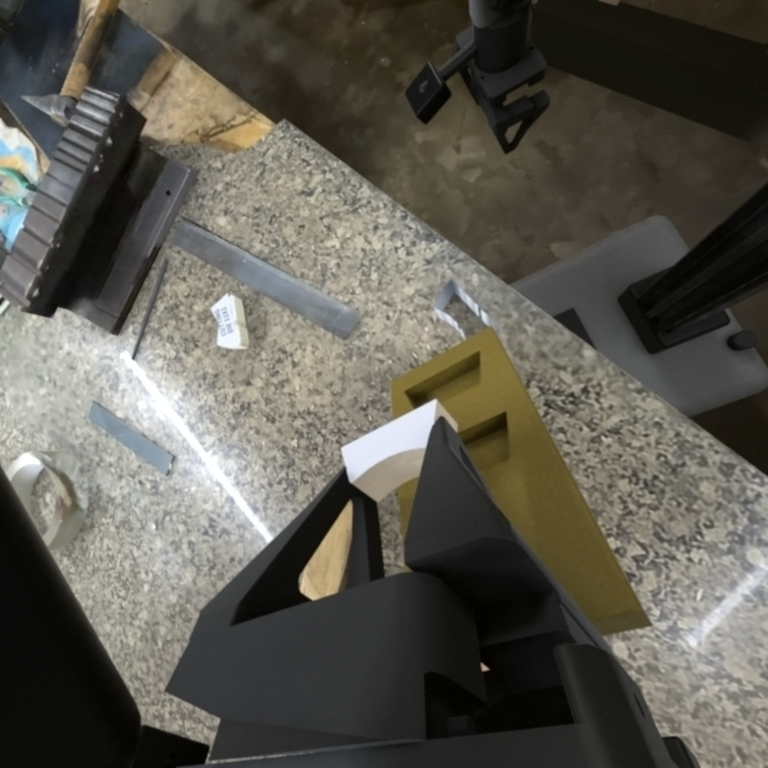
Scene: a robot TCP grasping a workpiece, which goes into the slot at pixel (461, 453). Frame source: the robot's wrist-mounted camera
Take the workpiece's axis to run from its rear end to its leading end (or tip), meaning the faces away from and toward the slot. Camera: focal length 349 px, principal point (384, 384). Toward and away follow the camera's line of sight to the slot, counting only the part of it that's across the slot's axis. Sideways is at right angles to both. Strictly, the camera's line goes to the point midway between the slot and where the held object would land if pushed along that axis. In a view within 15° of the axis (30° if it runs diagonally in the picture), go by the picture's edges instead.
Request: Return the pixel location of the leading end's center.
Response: (411, 465)
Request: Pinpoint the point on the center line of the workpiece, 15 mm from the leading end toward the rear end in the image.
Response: (391, 447)
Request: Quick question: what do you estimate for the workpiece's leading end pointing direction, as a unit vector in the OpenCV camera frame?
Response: [0.58, 0.61, 0.54]
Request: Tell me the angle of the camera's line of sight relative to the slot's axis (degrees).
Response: 41°
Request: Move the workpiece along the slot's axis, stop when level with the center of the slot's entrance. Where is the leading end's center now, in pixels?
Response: (436, 489)
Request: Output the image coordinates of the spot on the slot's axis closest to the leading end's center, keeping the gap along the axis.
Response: (438, 427)
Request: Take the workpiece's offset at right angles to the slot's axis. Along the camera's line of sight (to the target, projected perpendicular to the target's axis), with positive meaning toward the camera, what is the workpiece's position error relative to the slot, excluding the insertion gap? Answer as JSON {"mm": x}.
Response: {"mm": 4.6}
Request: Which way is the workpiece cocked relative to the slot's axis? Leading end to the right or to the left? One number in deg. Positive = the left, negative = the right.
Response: -1
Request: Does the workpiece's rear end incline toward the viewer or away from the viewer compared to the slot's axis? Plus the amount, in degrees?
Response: 0°
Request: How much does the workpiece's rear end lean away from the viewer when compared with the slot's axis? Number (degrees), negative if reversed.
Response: 0
